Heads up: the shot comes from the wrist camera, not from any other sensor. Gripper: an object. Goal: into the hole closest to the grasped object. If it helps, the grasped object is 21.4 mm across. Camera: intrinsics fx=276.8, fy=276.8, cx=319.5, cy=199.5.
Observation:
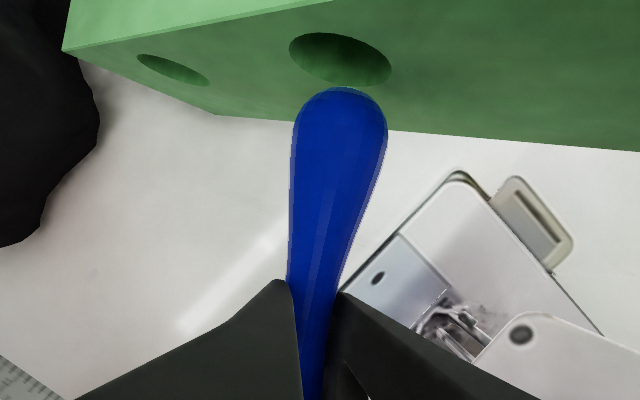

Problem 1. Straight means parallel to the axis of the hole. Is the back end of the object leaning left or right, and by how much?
Right, 2°
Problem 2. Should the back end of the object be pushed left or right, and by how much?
Left, 2°
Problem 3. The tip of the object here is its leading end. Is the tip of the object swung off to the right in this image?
No.
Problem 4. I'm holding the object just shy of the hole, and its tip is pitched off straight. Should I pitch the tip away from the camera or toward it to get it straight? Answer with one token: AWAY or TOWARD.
TOWARD
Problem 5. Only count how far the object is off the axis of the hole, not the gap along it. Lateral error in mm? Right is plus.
3.5 mm
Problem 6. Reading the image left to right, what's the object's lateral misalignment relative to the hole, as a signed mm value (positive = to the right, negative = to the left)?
+3.5 mm
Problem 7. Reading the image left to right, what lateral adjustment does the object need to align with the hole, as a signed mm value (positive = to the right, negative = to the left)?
-3.5 mm
